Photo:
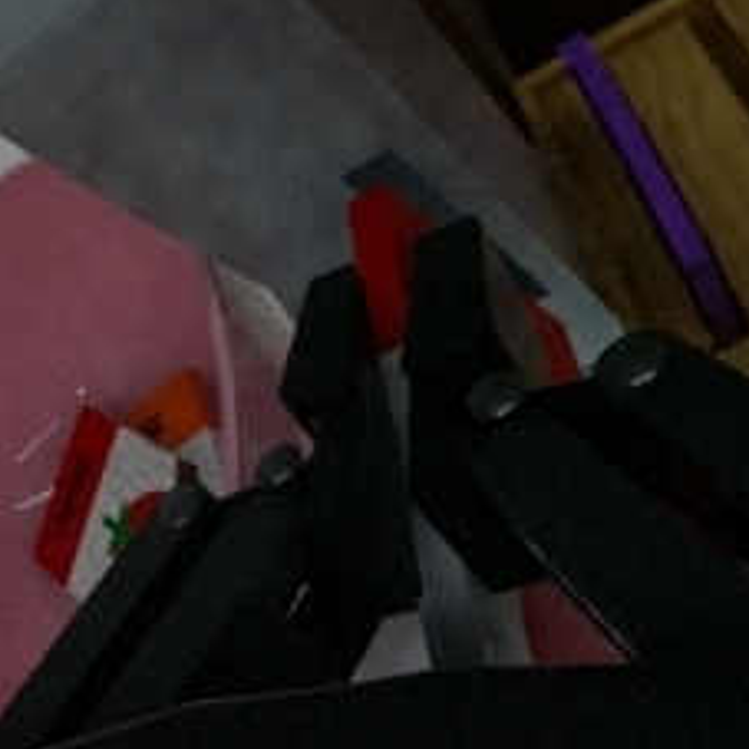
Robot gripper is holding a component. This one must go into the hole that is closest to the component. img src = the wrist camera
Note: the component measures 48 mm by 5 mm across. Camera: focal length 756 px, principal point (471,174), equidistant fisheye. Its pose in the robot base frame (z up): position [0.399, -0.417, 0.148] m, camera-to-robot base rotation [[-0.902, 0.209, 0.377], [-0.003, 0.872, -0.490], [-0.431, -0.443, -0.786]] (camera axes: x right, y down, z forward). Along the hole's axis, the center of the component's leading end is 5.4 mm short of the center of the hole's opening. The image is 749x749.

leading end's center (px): (475,274)
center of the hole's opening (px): (465,247)
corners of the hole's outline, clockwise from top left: (338,178), (390,147), (552,293), (515,312)
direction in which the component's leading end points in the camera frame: [-0.22, -0.75, 0.62]
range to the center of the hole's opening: 10.2 cm
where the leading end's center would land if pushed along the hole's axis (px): (463,241)
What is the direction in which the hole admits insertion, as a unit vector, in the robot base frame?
[0.33, -0.95, 0.00]
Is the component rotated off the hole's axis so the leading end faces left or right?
right
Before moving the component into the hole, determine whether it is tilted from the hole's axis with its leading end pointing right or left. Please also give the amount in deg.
4.1° right
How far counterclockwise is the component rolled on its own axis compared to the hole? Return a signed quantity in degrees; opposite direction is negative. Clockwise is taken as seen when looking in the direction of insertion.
3.0
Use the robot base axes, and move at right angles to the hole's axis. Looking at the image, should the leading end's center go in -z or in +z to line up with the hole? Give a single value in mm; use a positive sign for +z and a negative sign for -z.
-2
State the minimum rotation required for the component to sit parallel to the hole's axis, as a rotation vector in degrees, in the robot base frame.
[-3, -1, 3]
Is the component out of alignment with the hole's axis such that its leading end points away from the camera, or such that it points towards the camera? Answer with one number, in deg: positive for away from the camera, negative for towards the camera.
2.4
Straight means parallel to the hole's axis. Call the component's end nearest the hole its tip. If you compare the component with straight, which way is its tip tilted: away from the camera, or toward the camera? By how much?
Away from the camera, 2.4 degrees
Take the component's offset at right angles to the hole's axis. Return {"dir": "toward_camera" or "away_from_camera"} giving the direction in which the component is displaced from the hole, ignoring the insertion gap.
{"dir": "toward_camera"}
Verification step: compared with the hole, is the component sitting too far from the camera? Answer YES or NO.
NO
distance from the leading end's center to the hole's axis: 2 mm
